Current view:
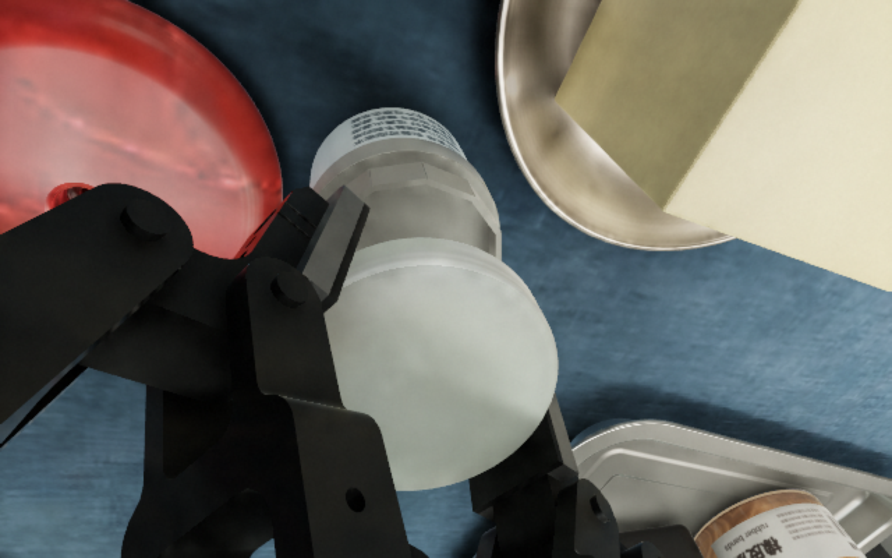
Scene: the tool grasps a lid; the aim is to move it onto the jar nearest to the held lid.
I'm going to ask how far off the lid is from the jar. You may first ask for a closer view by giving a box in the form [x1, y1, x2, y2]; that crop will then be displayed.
[200, 80, 660, 540]
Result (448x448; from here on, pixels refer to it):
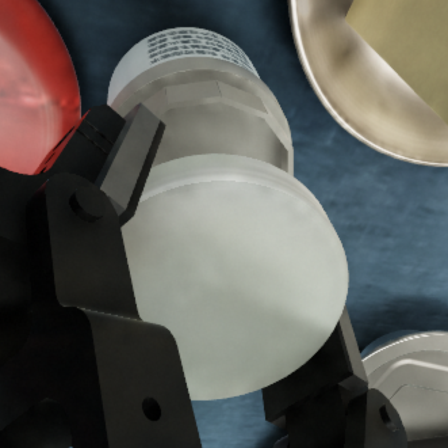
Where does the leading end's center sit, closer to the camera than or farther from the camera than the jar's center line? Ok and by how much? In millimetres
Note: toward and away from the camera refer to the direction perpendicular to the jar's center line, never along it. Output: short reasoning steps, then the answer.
Leading end at (210, 269), jar at (204, 182)
Gap along the axis ≈ 28.4 mm
Pushed straight on, it lands at (194, 191)
Its miss has a component of 6.7 px farther from the camera
Scale that way ≈ 3.35 px/mm
Offset = 6.7 / 3.35 = 2.0 mm
Answer: 2.0 mm farther
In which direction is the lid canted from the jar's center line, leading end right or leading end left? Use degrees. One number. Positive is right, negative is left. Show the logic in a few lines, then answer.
Leading end at (210, 269)
10 mm back along its center line: (215, 300)
If it were straight, that would be at (217, 305)
The difference has a component of 1.0 px left
At about 5.26 px/mm, that's 1.0 / 5.26 = 0.2 mm
Its tail end leans asin(0.2 / 10) = 1° that way, so its leading end points right
Answer: 1
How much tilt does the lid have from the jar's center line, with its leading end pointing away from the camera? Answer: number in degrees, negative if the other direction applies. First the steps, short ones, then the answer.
Leading end at (210, 269)
10 mm back along its center line: (215, 300)
If it were straight, that would be at (217, 305)
The difference has a component of 4.6 px closer to the camera
At about 3.66 px/mm, that's 4.6 / 3.66 = 1.3 mm
Its tail end leans asin(1.3 / 10) = 7° that way, so its leading end points farther from the camera
Answer: 7
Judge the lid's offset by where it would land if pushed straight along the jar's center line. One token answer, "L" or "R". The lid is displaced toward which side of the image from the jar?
L
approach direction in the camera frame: [-0.18, -0.57, 0.80]
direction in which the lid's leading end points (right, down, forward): [-0.14, -0.47, 0.87]
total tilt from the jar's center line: 7 degrees
